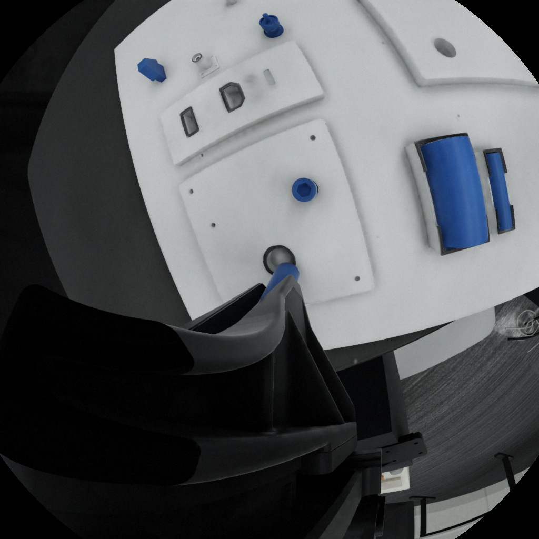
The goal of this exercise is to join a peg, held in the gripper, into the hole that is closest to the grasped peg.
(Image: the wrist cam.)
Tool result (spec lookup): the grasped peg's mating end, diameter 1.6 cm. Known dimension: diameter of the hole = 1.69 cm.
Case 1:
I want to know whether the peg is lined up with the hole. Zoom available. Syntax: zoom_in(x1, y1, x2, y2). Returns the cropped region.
zoom_in(250, 220, 350, 320)
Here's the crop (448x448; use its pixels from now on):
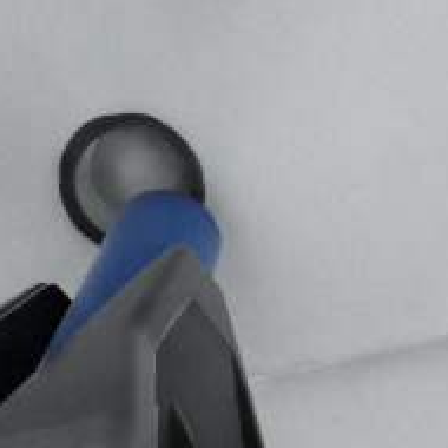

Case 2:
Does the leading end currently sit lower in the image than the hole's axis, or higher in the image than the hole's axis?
Lower

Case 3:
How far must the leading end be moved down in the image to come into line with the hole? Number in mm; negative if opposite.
-7

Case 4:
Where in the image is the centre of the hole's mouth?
[131, 186]

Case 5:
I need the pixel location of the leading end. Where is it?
[166, 239]

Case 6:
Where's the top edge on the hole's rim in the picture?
[131, 129]

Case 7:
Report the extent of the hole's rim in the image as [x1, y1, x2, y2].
[74, 128, 188, 242]

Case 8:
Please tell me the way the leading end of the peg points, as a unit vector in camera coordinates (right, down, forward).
[0.25, -0.42, 0.87]

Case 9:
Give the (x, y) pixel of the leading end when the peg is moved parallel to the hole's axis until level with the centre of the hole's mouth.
[170, 233]

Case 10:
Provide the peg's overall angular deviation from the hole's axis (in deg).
6°
